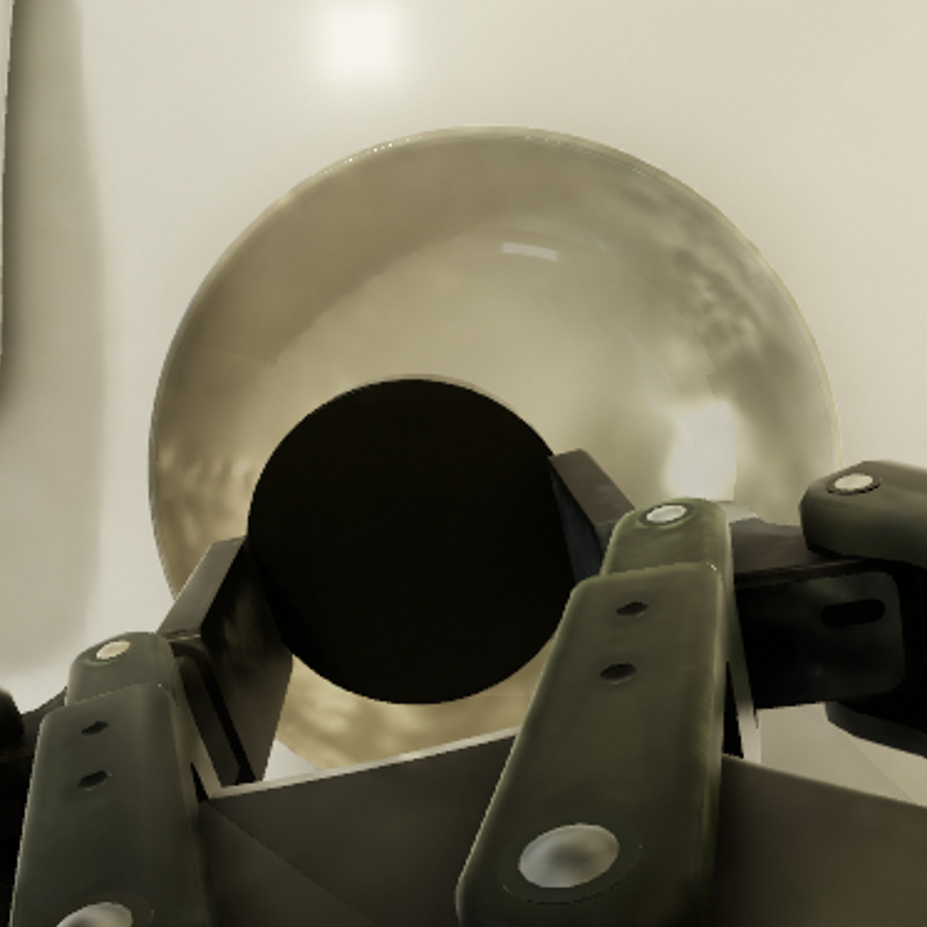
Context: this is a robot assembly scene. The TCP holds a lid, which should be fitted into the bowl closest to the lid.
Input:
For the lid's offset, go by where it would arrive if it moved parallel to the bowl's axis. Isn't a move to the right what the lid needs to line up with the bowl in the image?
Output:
Yes
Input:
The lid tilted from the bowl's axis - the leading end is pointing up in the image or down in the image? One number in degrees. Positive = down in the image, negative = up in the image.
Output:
-2.6
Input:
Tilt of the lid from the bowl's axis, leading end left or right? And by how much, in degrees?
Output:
6.7° left
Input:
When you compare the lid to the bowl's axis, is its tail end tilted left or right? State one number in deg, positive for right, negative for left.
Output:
6.7
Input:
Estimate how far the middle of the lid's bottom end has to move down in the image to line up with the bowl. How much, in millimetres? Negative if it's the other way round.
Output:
-2.0
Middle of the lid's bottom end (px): (416, 527)
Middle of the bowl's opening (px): (486, 487)
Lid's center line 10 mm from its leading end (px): (413, 542)
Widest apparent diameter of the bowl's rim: 676 px
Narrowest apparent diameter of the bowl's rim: 662 px
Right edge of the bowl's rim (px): (833, 489)
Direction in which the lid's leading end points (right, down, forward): [-0.01, -0.11, 0.99]
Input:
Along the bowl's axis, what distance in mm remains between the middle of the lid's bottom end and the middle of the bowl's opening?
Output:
Can't tell exactly when looking along the axis: roughly 25 to 44 mm. A side view would help.
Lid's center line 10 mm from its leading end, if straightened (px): (406, 538)
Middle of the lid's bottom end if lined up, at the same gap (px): (468, 515)
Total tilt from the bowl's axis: 7.2°
